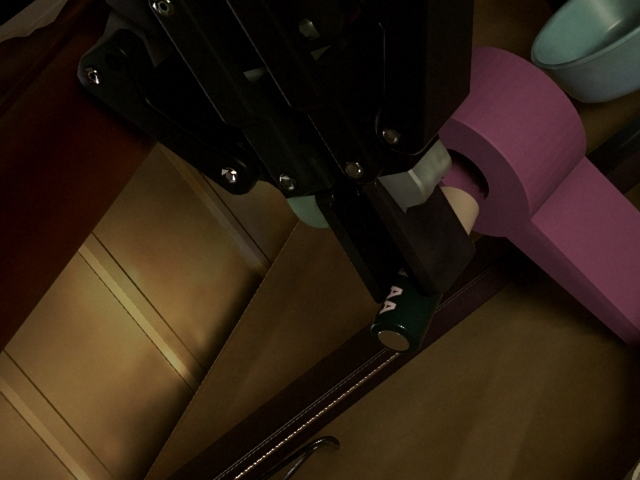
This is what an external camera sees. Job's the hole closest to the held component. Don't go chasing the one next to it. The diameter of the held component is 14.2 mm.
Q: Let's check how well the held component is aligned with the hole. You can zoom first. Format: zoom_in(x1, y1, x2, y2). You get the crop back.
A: zoom_in(310, 80, 600, 370)
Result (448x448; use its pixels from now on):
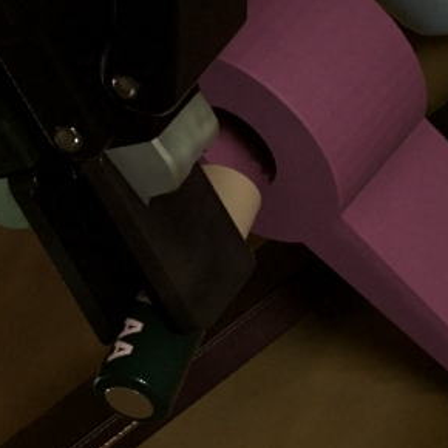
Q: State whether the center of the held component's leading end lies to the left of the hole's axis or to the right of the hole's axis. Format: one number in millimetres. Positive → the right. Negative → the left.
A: +3.7
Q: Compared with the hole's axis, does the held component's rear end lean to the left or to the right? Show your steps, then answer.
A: Leading end at (228, 182)
50 mm back along its center line: (129, 401)
If it were straight, that would be at (62, 368)
The difference has a component of 71.5 px to the right
At about 5.78 px/mm, that's 71.5 / 5.78 = 12.4 mm
Its rear end leans asin(12.4 / 50) = 14° that way, so its leading end points to the left
Answer: Right
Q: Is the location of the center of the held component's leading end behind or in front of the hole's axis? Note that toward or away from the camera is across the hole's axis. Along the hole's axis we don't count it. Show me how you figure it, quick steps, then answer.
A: Leading end at (228, 182), hole at (232, 146)
Gap along the axis ≈ 5.6 mm
Pushed straight in, it lands at (245, 162)
Its miss has a component of 2.4 px away from the viewer
Scale that way ≈ 2.8 px/mm
Offset = 2.4 / 2.8 = 0.9 mm
Answer: Behind
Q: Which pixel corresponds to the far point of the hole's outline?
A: (214, 167)
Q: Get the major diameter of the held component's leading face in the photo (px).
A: 74
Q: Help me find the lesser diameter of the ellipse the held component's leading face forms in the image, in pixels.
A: 41
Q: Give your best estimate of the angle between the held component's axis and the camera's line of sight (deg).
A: 56
